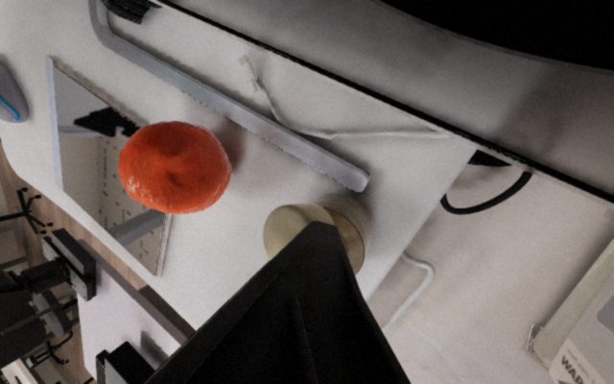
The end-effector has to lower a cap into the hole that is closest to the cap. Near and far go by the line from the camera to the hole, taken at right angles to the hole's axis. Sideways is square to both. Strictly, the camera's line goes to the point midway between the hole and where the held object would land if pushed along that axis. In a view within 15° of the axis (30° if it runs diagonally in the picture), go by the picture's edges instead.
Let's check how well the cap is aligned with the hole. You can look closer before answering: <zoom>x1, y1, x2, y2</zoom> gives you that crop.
<zoom>250, 110, 460, 320</zoom>
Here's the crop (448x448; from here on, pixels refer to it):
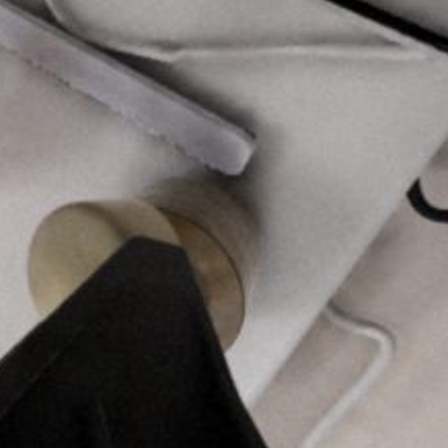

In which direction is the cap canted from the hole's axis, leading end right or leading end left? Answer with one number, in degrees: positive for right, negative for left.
16

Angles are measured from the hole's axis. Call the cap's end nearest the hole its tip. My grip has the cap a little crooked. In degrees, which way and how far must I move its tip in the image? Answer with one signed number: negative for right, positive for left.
16°

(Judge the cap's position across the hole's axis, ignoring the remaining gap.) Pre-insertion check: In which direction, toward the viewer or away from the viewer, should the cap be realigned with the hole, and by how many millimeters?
Away from the viewer, 25.0 mm

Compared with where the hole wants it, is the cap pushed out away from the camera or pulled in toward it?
Pulled in

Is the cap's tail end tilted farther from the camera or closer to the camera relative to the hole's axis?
Closer

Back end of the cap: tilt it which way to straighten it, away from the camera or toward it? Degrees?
Away from the camera, 4°

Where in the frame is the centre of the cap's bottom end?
[125, 263]

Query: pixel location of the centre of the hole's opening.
[153, 291]

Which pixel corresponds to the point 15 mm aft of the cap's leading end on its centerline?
[83, 277]

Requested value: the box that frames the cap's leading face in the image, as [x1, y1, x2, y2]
[75, 196, 186, 330]

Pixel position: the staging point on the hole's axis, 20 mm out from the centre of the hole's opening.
[128, 327]

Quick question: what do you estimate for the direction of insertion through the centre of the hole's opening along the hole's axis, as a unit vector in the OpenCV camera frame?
[0.40, -0.25, 0.88]

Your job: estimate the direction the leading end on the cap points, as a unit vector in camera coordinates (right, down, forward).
[0.57, -0.03, 0.82]

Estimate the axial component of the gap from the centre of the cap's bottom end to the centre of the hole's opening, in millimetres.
33.6 mm

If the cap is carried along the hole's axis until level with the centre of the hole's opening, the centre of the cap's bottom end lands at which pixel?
[171, 214]

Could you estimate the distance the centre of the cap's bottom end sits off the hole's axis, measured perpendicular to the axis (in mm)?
26.9 mm
